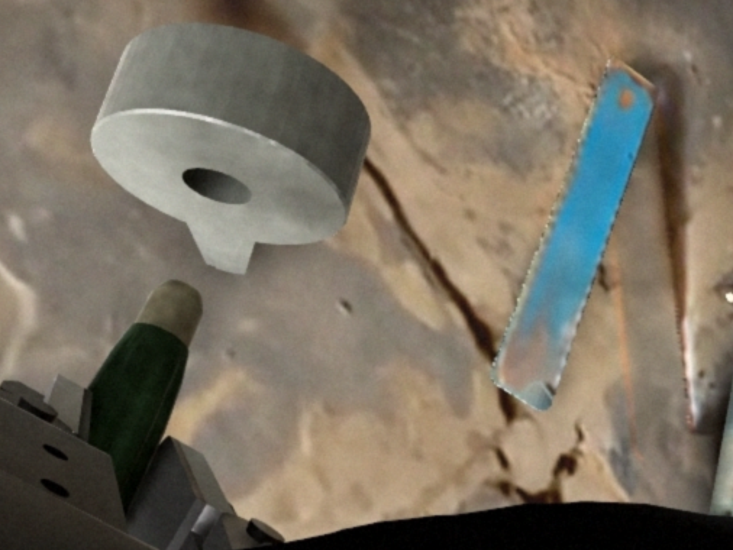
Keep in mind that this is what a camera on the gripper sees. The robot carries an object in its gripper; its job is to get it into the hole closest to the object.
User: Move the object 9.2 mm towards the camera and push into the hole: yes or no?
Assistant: No. That move goes the wrong way. Tilt the object's back end 7° right and 12° away from the camera, pivoting on its leading end. Move the object 9.2 mm away from the camera. Then push it straight in.
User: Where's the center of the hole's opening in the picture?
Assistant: (217, 186)
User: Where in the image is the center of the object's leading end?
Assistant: (184, 288)
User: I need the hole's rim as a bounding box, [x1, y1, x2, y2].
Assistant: [182, 168, 252, 204]
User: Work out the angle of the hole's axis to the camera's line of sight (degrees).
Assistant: 67°
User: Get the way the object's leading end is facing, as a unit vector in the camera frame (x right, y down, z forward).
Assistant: [0.37, -0.80, 0.48]
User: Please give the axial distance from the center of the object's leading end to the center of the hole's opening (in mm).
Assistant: 26.4 mm
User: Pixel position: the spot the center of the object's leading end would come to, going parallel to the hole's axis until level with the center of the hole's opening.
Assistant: (224, 170)
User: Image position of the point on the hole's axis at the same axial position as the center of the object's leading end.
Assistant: (178, 299)
